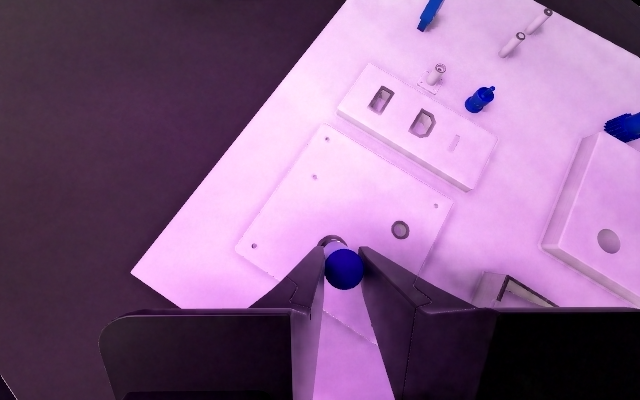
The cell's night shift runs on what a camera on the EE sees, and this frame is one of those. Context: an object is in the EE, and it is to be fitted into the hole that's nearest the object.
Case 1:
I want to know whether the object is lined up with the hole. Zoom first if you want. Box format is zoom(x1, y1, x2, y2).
zoom(290, 210, 390, 310)
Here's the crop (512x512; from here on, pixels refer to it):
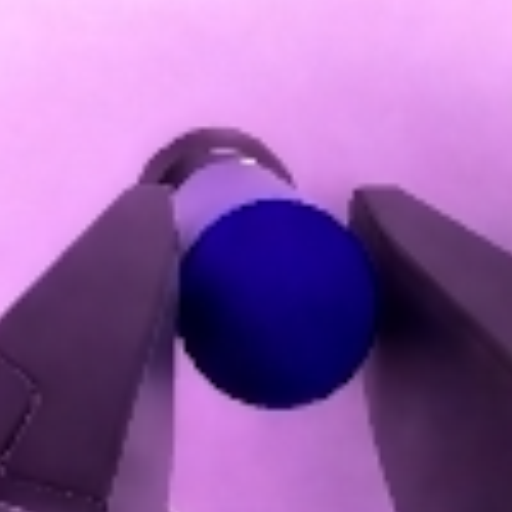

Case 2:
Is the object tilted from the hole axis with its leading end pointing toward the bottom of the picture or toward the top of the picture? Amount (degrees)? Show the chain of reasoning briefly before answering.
Leading end at (233, 229)
30 mm back along its center line: (256, 267)
If it were straight, that would be at (274, 233)
The difference has a component of 33.8 px toward the bottom of the picture
At about 11.04 px/mm, that's 33.8 / 11.04 = 3.1 mm
Its tail end leans asin(3.1 / 30) = 6° that way, so its leading end points toward the top of the picture
So: up, 6°

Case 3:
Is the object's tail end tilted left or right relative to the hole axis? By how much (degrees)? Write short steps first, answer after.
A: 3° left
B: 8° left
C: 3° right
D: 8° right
Leading end at (233, 229)
30 mm back along its center line: (256, 267)
If it were straight, that would be at (274, 233)
The difference has a component of 18.4 px left
At about 10.63 px/mm, that's 18.4 / 10.63 = 1.7 mm
Its tail end leans asin(1.7 / 30) = 3° that way, so its leading end points right
So: A

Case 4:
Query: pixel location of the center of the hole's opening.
(216, 215)

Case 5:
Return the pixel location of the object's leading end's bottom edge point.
(234, 299)

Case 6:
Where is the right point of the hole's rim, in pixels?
(282, 215)

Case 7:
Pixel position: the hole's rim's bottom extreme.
(216, 285)

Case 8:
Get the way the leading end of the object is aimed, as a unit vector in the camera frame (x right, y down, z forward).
[-0.01, 0.11, 0.99]

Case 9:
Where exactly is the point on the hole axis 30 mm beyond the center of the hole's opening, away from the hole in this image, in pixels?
(248, 215)

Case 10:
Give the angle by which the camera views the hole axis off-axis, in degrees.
6°

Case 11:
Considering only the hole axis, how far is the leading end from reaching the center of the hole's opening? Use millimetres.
Hard to tell from nearly end-on: about 9 to 26 mm. A look from the side would help.

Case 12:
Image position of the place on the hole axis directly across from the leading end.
(228, 215)

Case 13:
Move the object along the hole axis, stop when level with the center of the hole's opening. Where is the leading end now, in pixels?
(220, 228)
